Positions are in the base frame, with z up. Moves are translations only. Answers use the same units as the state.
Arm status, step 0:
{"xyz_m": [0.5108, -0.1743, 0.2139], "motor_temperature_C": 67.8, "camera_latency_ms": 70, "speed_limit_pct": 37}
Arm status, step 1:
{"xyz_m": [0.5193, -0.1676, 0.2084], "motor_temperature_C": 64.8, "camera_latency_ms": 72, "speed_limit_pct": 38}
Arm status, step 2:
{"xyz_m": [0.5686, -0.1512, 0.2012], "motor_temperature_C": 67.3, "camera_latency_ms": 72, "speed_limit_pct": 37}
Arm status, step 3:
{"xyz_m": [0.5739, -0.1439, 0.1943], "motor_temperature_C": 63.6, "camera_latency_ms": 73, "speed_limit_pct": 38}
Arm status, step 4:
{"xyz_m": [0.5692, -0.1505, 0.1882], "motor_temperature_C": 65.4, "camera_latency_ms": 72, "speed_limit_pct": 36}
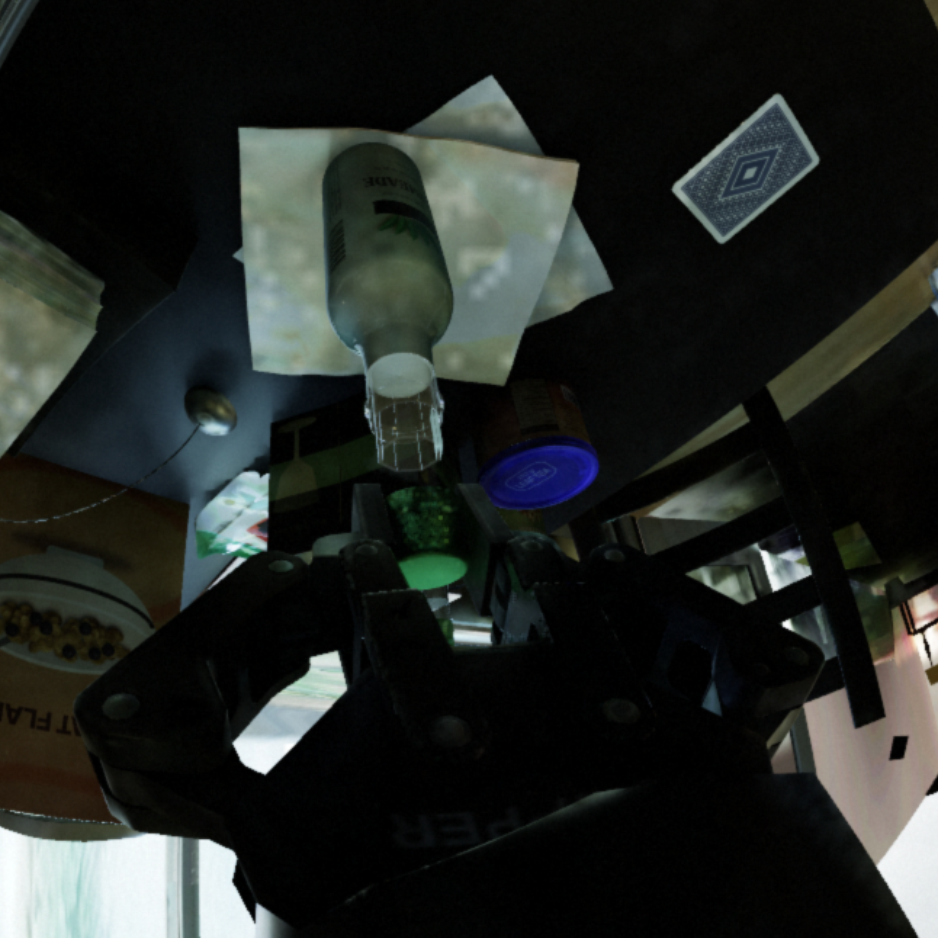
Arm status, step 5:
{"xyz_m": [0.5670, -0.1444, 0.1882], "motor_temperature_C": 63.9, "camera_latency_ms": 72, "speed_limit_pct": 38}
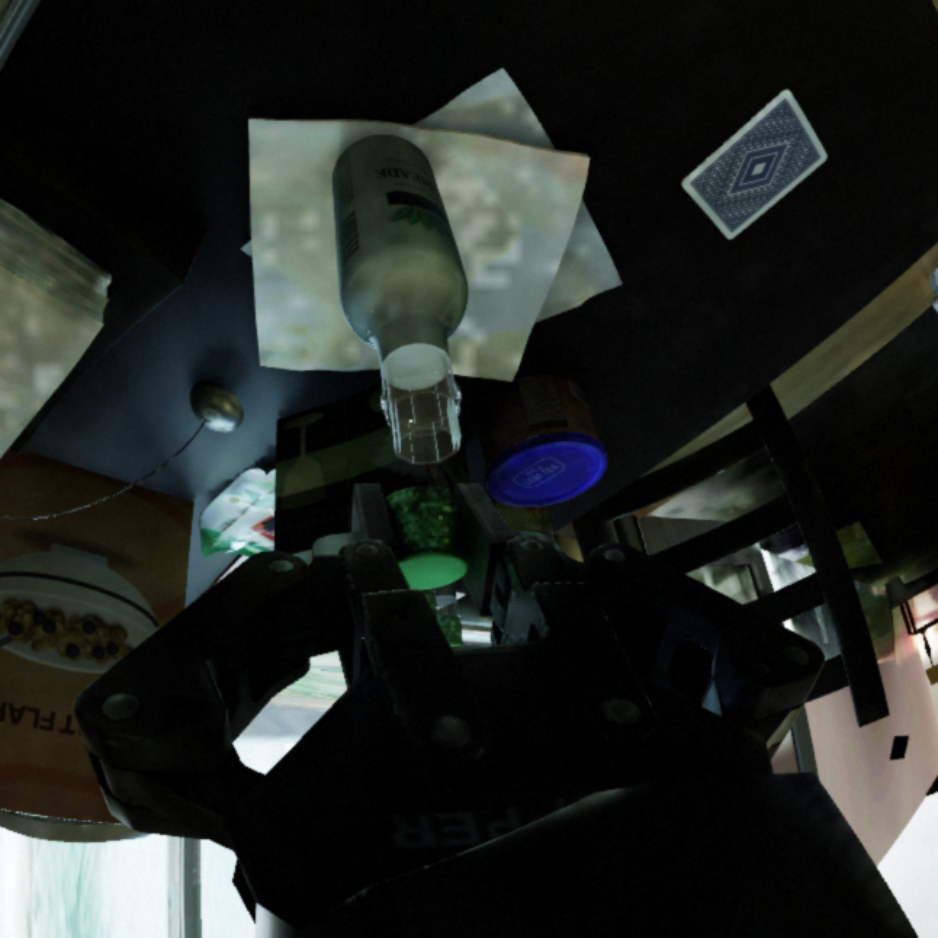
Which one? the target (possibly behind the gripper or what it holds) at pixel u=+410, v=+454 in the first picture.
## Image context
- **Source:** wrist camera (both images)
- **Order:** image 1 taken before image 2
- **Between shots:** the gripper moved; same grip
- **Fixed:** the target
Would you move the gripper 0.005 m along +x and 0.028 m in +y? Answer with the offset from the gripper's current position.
[0.0050, 0.0280, 0.0000]
